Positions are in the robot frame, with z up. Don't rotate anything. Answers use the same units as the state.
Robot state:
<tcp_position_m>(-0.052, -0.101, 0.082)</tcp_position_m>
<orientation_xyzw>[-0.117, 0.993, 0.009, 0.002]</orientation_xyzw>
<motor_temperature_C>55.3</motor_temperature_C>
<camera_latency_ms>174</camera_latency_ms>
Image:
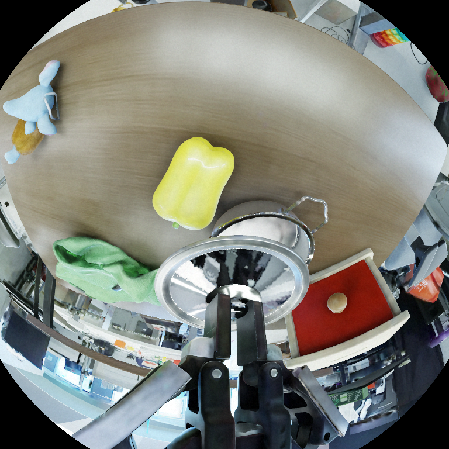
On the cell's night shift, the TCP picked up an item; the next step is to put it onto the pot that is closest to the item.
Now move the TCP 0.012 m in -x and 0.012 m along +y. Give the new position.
(-0.064, -0.089, 0.082)
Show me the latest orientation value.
[-0.117, 0.993, 0.009, 0.002]
